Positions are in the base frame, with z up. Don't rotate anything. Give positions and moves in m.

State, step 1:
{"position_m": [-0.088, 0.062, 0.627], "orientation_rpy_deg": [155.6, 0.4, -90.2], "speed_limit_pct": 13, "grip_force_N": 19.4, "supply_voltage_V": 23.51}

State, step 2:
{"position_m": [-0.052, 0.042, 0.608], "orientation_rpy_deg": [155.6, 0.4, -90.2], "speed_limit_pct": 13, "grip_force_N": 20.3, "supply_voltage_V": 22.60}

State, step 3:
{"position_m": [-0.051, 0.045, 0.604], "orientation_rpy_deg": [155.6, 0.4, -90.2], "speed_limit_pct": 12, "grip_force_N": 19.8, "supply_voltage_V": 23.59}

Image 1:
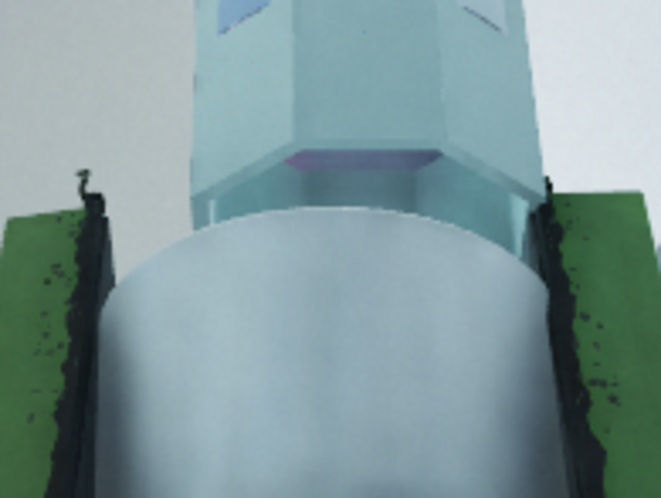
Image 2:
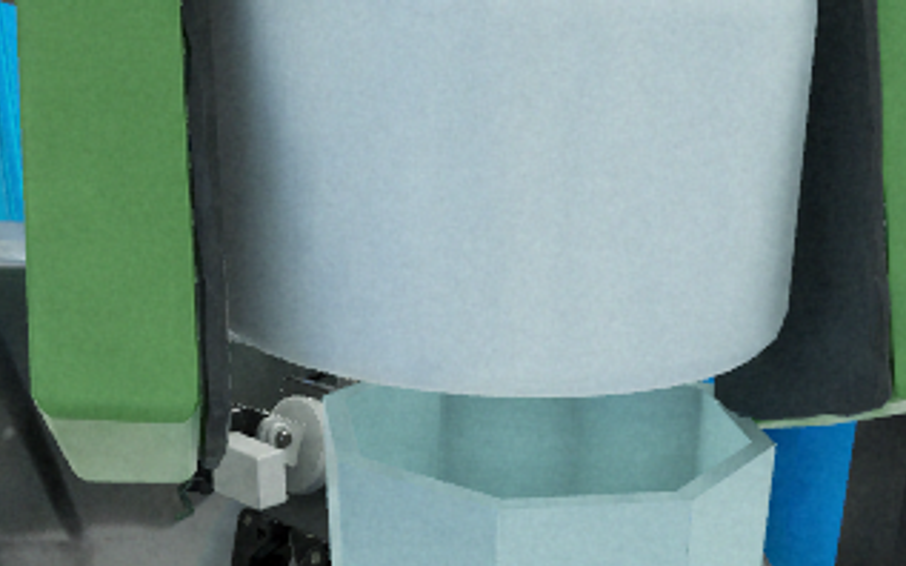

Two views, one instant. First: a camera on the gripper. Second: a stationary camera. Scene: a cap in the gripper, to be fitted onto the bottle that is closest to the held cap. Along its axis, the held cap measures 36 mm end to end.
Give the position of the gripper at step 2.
[-0.052, 0.042, 0.608]
